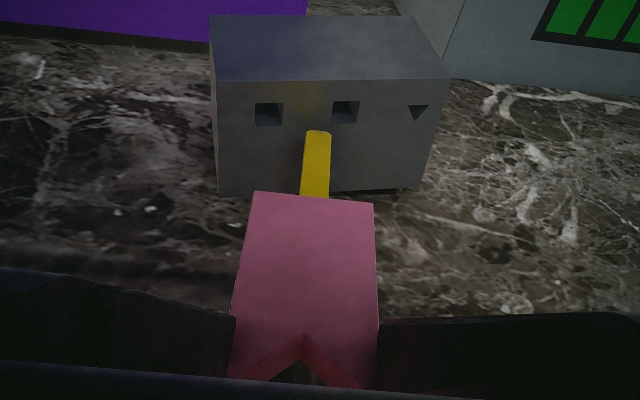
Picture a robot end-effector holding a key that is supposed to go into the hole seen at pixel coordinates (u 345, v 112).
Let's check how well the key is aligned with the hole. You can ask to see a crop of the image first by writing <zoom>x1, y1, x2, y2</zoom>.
<zoom>260, 70, 400, 210</zoom>
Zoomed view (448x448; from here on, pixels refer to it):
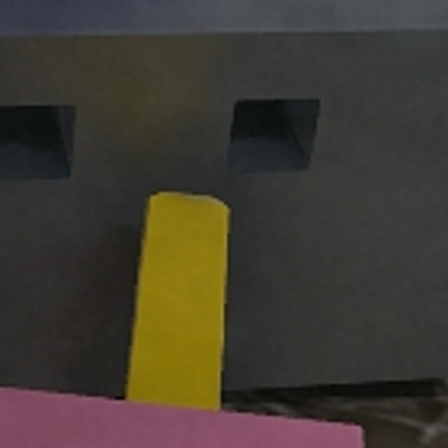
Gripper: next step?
Tilt the key's rear end 11° right and 9° away from the camera, pivoting on its leading end. Shift the key 9.5 mm right. Then push it straight in.
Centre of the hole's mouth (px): [272, 136]
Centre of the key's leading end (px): [185, 215]
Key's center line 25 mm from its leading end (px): [171, 393]
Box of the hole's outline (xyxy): [224, 98, 321, 173]
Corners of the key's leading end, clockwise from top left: [155, 184], [222, 191], [214, 247], [149, 239]
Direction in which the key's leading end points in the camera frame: [0.04, -0.63, 0.78]
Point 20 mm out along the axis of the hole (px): [326, 280]
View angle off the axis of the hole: 38°
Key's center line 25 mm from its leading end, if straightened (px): [244, 413]
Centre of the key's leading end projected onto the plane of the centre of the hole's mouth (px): [173, 175]
